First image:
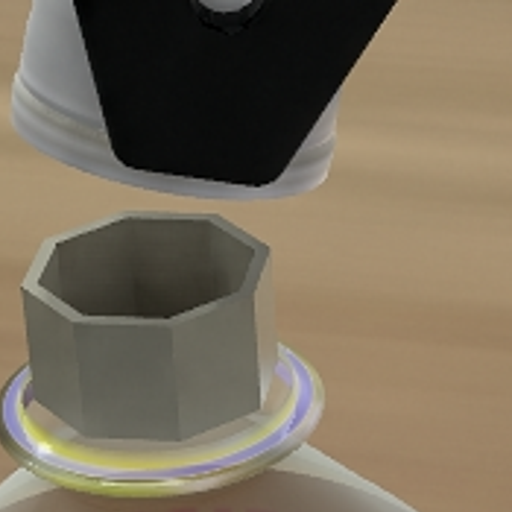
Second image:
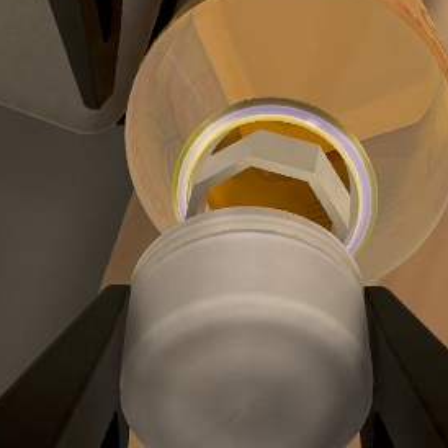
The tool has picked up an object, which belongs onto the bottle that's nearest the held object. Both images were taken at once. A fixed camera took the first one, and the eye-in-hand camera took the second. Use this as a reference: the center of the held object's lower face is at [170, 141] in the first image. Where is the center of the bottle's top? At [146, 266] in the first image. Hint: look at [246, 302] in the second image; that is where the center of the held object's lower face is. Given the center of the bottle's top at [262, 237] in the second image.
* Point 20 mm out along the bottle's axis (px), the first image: [129, 73]
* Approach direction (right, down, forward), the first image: [0.04, 0.83, 0.55]
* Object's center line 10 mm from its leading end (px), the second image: [246, 362]
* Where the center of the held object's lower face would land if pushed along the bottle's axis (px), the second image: [259, 258]
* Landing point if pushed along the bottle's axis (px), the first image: [180, 266]
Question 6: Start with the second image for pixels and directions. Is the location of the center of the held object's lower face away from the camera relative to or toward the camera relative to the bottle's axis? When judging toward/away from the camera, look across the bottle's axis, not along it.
Away
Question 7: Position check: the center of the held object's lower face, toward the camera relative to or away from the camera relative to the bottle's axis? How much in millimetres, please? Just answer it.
3 mm away
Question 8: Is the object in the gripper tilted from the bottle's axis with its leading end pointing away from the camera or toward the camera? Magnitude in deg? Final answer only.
11.9° toward
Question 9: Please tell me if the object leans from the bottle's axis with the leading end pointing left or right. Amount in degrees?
10.8° left
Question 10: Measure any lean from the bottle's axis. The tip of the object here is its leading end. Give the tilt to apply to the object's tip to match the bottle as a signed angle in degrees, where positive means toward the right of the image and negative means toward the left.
+10.8°
